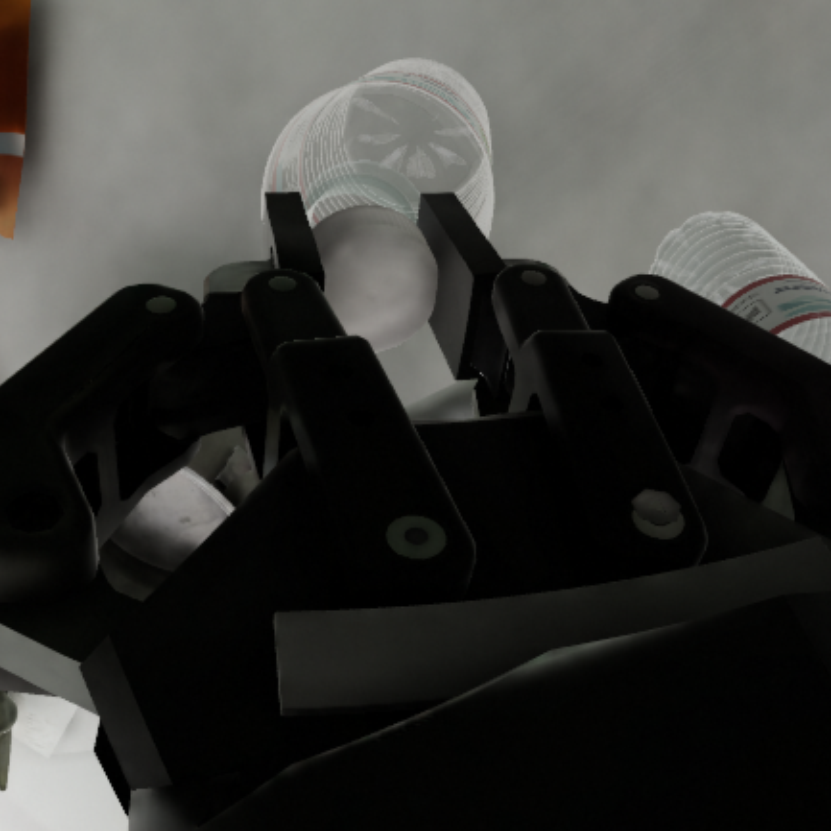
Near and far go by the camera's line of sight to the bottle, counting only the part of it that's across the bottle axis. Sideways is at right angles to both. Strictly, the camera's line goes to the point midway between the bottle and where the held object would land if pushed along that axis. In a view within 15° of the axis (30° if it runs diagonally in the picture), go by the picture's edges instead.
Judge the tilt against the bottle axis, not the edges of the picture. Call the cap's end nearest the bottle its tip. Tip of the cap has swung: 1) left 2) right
1

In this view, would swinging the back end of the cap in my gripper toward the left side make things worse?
No

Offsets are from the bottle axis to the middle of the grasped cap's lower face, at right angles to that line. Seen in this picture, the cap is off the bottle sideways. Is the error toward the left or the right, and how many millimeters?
Toward the right, 4.2 mm

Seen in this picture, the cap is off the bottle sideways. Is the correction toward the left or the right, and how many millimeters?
Toward the left, 4.2 mm
